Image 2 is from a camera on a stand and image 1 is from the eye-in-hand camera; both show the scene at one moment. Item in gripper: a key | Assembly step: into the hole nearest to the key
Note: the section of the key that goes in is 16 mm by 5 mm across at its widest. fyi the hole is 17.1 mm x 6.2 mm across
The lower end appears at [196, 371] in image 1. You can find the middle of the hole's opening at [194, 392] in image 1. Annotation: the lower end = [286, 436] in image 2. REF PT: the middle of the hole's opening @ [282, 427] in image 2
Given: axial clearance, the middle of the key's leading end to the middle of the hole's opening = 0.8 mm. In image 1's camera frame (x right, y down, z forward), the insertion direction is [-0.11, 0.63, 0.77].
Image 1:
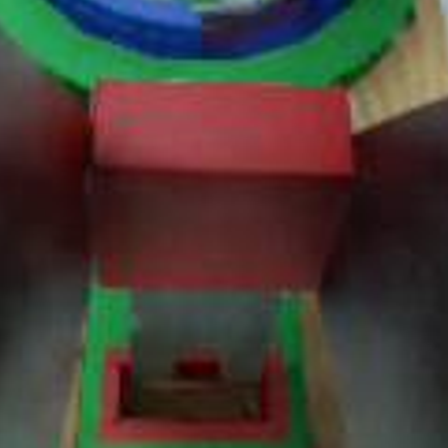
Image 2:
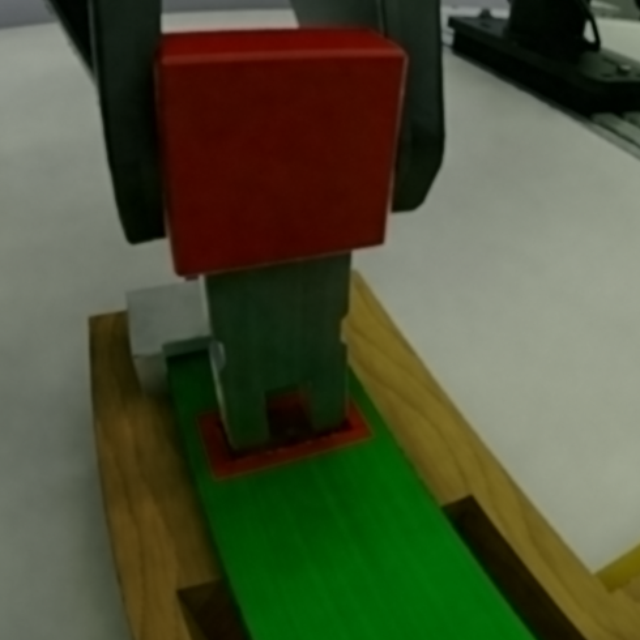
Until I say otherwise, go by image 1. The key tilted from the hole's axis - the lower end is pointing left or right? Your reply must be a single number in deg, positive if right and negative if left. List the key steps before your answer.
Lower end at [196, 371]
50 mm back along its center line: [223, 137]
If it were straight, that would be at [228, 141]
The difference has a component of 5.6 px left
At about 12.08 px/mm, that's 5.6 / 12.08 = 0.5 mm
Its top leans asin(0.5 / 50) = 1° that way, so its lower end points right
Final answer: 1
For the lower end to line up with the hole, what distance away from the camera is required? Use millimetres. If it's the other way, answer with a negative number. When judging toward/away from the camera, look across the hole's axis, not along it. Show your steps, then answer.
Image 1: lower end at [196, 371], hole at [194, 392]
Image 2: lower end at [286, 436], hole at [282, 427]
Let g be the gap along the axis, d the offset away from image 1's camera, and s the offset to the right in image 1
s ≈ -0.1 mm
In image 1 it looks 2.5 mm out along the axis: 0.34 g + 0.94 d = 2.5
In image 2 it looks -1.3 mm out along the axis: 0.64 g - 0.76 d - 0.07 s = -1.3
Solving: g = 0.8 mm, d = 2.4 mm
Final answer: -2.4
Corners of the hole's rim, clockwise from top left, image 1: [124, 366], [262, 366], [265, 418], [121, 419]
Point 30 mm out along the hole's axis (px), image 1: [209, 282]
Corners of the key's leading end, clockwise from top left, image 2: [232, 439], [331, 415], [339, 432], [239, 458]
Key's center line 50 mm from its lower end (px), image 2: [276, 61]
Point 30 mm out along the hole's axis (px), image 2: [268, 245]
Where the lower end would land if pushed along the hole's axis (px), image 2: [286, 440]
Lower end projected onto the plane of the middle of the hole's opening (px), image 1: [195, 373]
